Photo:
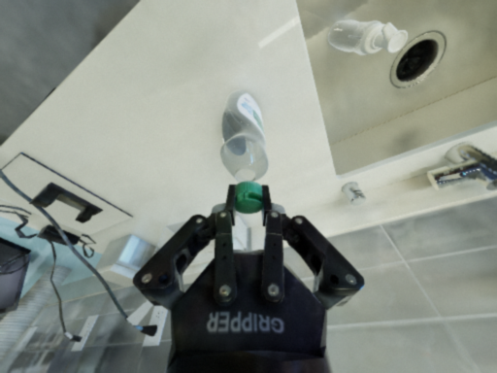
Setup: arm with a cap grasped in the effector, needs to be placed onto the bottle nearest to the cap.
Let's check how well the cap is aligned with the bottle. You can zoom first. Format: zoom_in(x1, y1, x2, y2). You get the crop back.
zoom_in(200, 120, 300, 220)
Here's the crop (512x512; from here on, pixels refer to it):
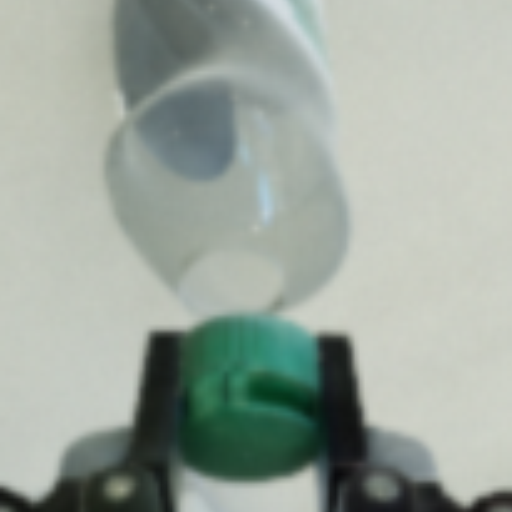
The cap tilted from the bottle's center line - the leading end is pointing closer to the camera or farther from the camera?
Closer
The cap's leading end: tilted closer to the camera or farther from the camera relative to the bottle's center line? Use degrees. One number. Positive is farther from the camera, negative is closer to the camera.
-11
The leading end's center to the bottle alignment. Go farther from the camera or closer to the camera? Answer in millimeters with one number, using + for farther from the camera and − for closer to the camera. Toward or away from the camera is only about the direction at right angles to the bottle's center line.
2.1
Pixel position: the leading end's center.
(247, 357)
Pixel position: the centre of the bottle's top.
(231, 279)
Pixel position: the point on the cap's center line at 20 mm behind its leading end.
(247, 447)
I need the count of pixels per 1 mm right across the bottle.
4.5
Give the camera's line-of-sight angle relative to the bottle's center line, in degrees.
40°
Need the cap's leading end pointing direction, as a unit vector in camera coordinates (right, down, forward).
[0.00, -0.82, 0.57]
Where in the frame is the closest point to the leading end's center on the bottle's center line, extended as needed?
(232, 364)
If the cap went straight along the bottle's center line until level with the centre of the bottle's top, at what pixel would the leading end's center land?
(245, 272)
